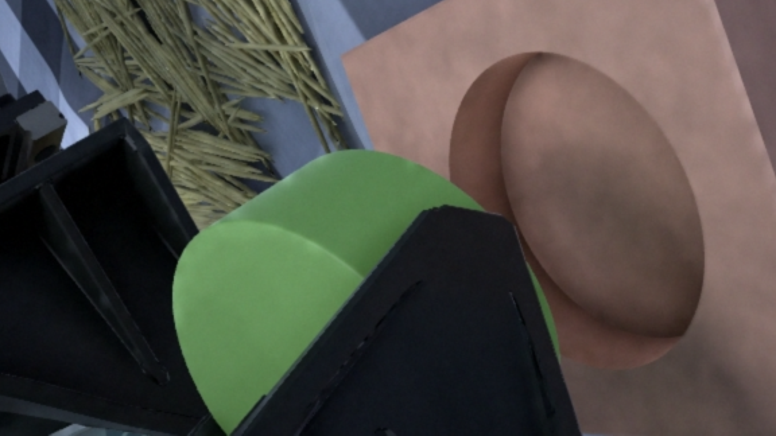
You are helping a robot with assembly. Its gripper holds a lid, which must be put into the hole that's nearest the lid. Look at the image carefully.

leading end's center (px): (406, 307)
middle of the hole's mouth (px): (561, 215)
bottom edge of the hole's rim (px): (638, 366)
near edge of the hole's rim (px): (678, 157)
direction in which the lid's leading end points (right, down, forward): [0.59, -0.44, 0.68]
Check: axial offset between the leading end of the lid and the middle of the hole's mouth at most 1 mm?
no
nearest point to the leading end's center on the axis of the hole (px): (399, 293)
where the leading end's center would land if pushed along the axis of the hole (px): (568, 227)
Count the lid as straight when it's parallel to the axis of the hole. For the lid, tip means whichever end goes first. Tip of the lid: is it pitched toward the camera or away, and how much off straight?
Away, 8°
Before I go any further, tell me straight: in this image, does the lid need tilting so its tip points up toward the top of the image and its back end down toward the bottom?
No
